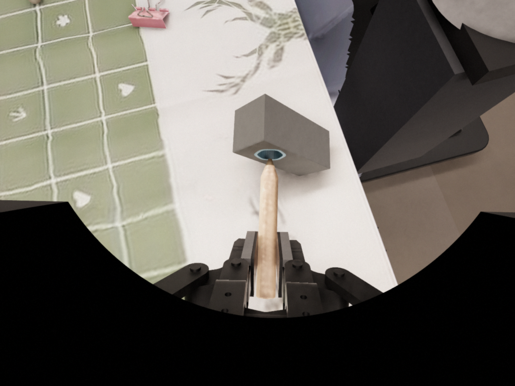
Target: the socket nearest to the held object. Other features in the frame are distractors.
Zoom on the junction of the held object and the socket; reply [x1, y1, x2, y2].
[240, 130, 340, 230]
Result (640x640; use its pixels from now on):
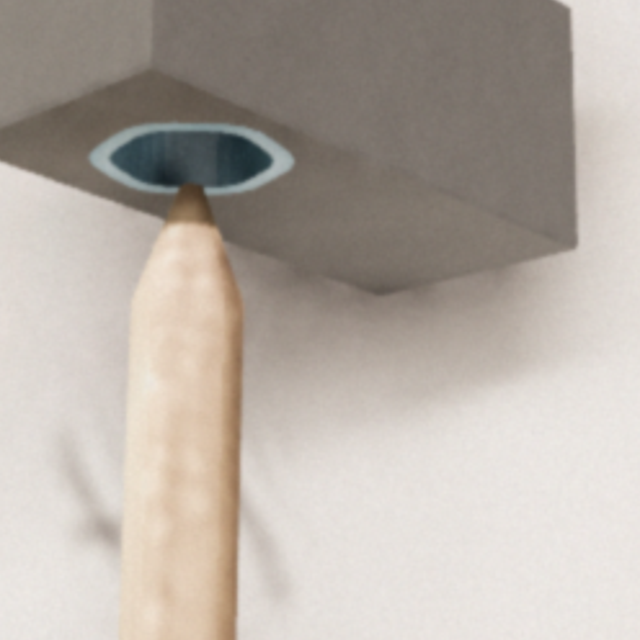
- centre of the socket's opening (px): [191, 160]
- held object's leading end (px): [191, 187]
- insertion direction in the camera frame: [0.03, -0.97, 0.23]
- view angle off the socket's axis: 69°
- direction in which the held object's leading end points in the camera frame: [0.04, -0.97, 0.23]
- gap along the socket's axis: 2.0 mm
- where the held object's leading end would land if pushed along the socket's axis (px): [191, 170]
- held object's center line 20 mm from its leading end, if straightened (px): [187, 366]
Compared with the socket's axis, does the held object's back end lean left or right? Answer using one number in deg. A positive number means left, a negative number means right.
0
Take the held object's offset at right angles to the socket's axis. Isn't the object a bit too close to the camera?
No
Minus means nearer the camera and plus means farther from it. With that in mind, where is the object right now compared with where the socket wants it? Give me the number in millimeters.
+2.8 mm
